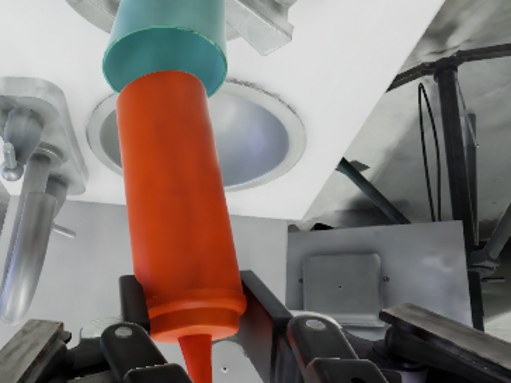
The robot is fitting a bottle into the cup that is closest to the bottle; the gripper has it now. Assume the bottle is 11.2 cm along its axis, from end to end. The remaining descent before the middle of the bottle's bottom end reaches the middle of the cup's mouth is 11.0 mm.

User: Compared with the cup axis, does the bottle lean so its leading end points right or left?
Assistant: left

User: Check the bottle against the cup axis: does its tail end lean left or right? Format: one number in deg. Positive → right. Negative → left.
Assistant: 13

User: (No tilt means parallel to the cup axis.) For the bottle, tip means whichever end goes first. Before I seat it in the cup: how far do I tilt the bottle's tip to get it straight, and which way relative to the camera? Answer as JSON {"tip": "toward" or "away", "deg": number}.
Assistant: {"tip": "toward", "deg": 3}

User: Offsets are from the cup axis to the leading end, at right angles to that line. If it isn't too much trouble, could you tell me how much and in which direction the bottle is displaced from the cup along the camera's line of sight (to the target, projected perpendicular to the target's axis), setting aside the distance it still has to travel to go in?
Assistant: 2.9 mm away from the camera

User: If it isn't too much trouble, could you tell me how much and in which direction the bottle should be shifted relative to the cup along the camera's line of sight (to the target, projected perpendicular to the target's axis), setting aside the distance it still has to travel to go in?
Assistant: 2.9 mm toward the camera
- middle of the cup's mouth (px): (162, 72)
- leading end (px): (159, 99)
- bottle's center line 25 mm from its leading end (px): (167, 154)
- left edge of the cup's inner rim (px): (104, 66)
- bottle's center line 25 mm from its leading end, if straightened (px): (152, 155)
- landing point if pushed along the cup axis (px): (163, 76)
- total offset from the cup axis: 3.0 mm
